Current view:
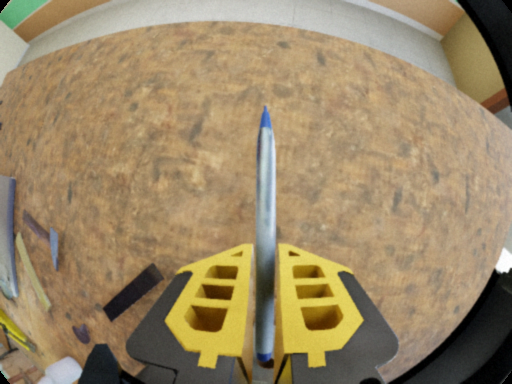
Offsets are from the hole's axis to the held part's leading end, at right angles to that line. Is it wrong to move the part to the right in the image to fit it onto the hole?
No
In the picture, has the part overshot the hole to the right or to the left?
It has overshot to the left.
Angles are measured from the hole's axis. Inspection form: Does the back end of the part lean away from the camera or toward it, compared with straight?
The back end leans 3° toward the camera.
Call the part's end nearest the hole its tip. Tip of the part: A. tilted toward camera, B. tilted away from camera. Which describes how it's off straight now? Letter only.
B
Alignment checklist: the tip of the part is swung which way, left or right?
right
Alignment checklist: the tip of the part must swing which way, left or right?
left
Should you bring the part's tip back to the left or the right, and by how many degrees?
The left, 9°
